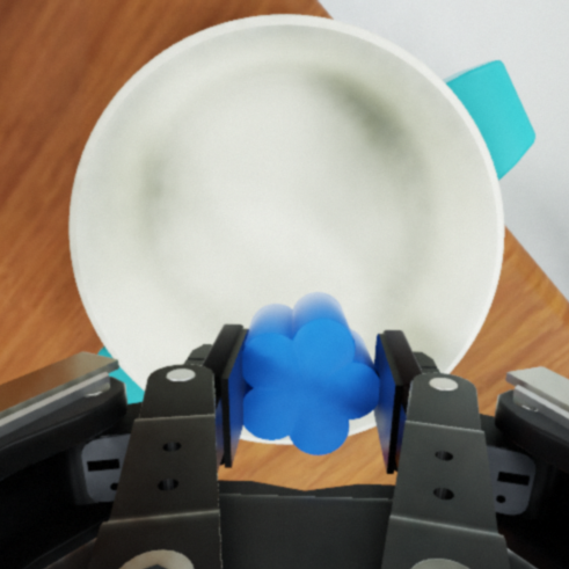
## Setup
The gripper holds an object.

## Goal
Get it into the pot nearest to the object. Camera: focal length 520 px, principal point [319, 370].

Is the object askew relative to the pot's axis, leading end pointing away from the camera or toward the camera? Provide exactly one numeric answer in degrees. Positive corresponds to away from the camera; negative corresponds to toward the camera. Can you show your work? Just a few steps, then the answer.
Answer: If it were straight, the object would be seen about 26° from end-on
It's seen about 17° from end-on
Its back end leans 26 - 17 = 9° toward the camera, so its leading end points away from the camera
So: +9
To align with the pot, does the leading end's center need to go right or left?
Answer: Left
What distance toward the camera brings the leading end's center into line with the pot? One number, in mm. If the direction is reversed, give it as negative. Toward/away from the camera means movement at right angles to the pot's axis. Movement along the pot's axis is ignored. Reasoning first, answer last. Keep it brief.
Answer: Leading end at [304, 349], pot at [293, 271]
Gap along the axis ≈ 6.8 mm
Pushed straight in, it lands at [303, 340]
Its miss has a component of 69.6 px away from the camera
Scale that way ≈ 2.92 px/mm
Offset = 69.6 / 2.92 = 23.8 mm
So: +23.8
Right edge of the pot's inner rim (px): [495, 253]
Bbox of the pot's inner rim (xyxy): [77, 26, 495, 439]
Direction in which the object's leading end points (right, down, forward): [-0.04, -0.33, 0.94]
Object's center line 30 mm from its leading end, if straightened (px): [309, 398]
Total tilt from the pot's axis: 9°
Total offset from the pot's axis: 23.9 mm
